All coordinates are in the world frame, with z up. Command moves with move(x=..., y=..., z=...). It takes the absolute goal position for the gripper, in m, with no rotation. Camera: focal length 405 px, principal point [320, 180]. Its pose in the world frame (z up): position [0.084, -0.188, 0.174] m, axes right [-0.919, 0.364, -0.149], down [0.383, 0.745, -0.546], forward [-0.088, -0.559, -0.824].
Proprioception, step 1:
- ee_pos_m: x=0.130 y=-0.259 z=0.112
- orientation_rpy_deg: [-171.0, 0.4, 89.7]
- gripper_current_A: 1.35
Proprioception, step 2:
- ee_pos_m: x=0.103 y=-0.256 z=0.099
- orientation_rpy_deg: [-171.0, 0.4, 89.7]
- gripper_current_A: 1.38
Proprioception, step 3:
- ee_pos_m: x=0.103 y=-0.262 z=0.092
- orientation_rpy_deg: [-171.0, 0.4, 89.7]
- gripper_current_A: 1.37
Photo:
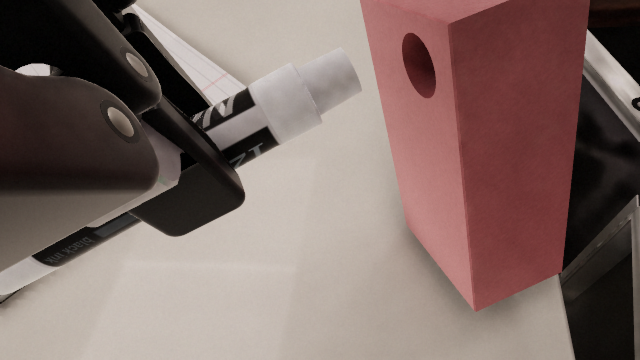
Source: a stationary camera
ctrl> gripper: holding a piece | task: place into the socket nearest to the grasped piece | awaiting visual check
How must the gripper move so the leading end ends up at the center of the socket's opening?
move(x=0.084, y=-0.262, z=0.084)
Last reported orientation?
[-171.0, 0.4, 89.7]
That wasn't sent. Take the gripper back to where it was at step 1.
move(x=0.130, y=-0.259, z=0.112)
